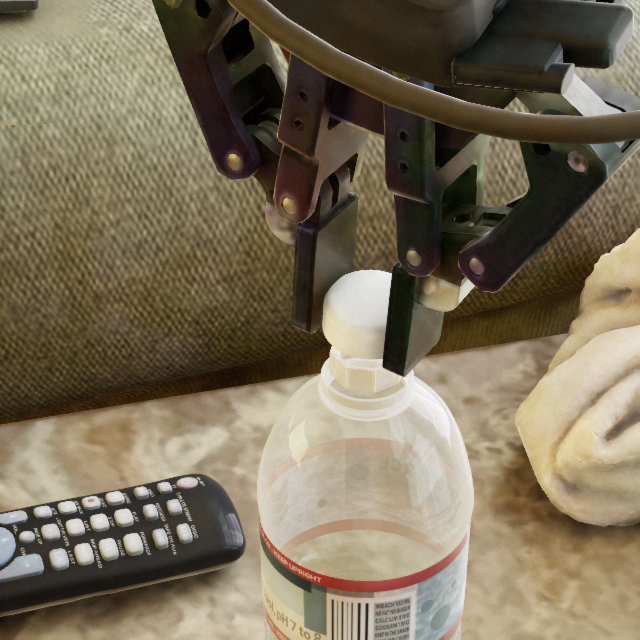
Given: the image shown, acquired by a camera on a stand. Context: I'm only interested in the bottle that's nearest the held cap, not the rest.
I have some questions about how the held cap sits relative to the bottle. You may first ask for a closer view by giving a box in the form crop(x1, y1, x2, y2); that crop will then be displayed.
crop(290, 240, 420, 370)
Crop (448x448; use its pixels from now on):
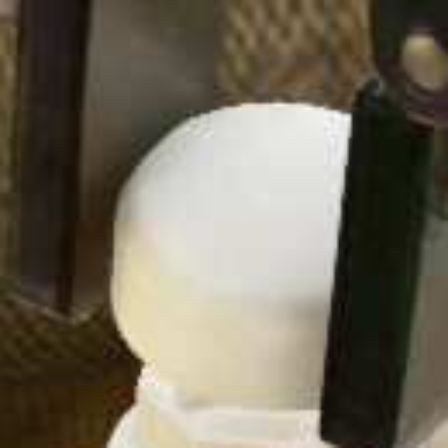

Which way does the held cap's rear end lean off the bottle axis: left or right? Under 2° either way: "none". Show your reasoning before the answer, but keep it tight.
Lower end at (275, 298)
10 mm back along its center line: (279, 209)
If it were straight, that would be at (277, 199)
The difference has a component of 2.2 px right
At about 12.38 px/mm, that's 2.2 / 12.38 = 0.2 mm
Its rear end leans asin(0.2 / 10) = 1° that way, so its lower end points left
Answer: none

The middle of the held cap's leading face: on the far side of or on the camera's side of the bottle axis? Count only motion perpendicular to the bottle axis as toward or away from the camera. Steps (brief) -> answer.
Lower end at (275, 298), bottle at (267, 372)
Gap along the axis ≈ 5.8 mm
Pushed straight on, it lands at (274, 354)
Its miss has a component of 17.2 px away from the camera
Scale that way ≈ 7.33 px/mm
Offset = 17.2 / 7.33 = 2.3 mm
Answer: Far side

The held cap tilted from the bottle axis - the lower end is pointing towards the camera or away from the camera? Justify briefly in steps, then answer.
If it were straight, the held cap would be seen about 54° from end-on
It's seen about 46° from end-on
Its rear end leans 54 - 46 = 8° towards the camera, so its lower end points away from the camera
Answer: Away

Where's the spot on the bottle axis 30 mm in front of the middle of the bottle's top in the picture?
(272, 70)

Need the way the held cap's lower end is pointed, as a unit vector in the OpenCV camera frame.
[-0.01, 0.72, 0.69]

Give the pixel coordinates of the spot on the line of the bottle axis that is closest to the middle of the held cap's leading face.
(268, 315)
